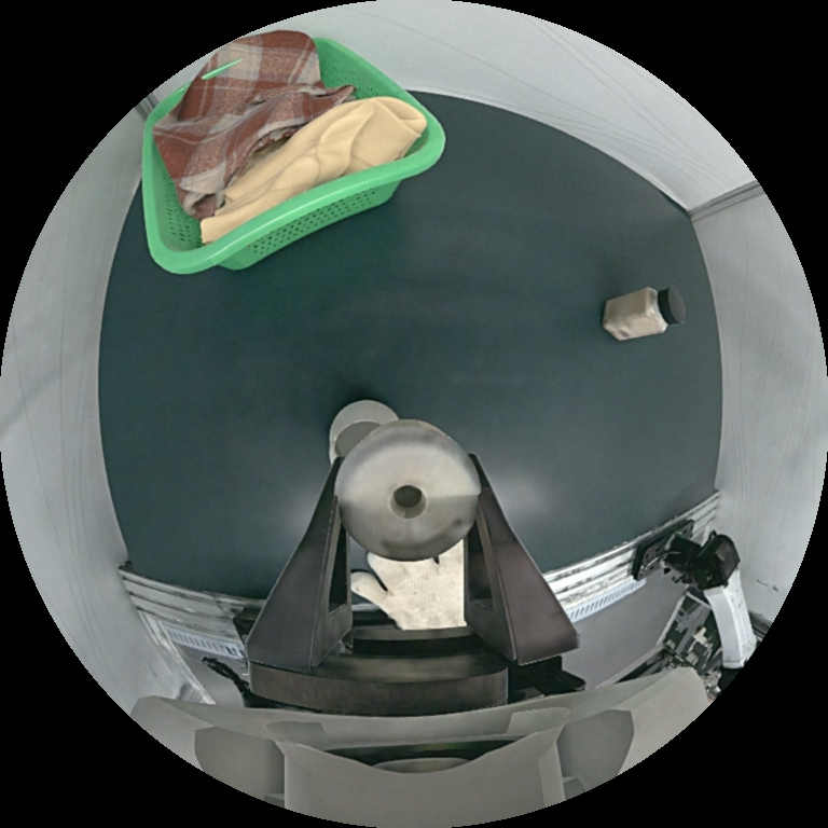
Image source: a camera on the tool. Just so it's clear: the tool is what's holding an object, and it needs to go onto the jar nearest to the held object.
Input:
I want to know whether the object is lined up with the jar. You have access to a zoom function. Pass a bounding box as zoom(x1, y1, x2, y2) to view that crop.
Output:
zoom(300, 380, 500, 580)
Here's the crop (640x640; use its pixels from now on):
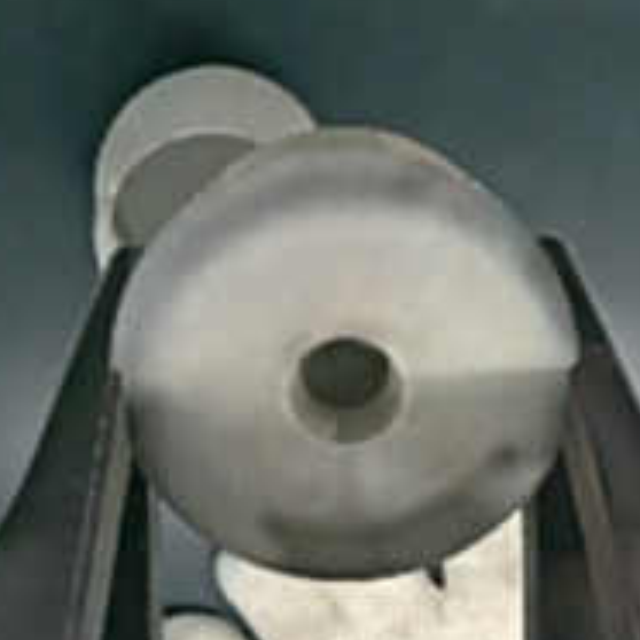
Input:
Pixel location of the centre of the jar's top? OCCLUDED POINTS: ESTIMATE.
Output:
(213, 244)
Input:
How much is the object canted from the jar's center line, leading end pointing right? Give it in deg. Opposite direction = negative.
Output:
7
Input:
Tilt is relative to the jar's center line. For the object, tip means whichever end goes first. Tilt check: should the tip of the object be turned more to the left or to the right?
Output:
left
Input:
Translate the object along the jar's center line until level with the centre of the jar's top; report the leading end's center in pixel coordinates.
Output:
(307, 230)
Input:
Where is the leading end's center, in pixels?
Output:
(342, 301)
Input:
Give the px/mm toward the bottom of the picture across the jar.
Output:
5.0
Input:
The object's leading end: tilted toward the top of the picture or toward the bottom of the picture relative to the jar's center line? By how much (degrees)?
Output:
Down, 1°
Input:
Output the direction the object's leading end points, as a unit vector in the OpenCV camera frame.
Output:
[-0.03, -0.06, 1.00]
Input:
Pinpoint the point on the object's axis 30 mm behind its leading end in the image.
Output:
(344, 372)
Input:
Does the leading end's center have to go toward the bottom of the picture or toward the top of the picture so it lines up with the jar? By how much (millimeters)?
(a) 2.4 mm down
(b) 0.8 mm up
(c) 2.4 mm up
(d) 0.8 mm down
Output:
a
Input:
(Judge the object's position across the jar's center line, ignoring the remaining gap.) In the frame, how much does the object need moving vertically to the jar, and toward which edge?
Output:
2.4 mm, toward the bottom edge
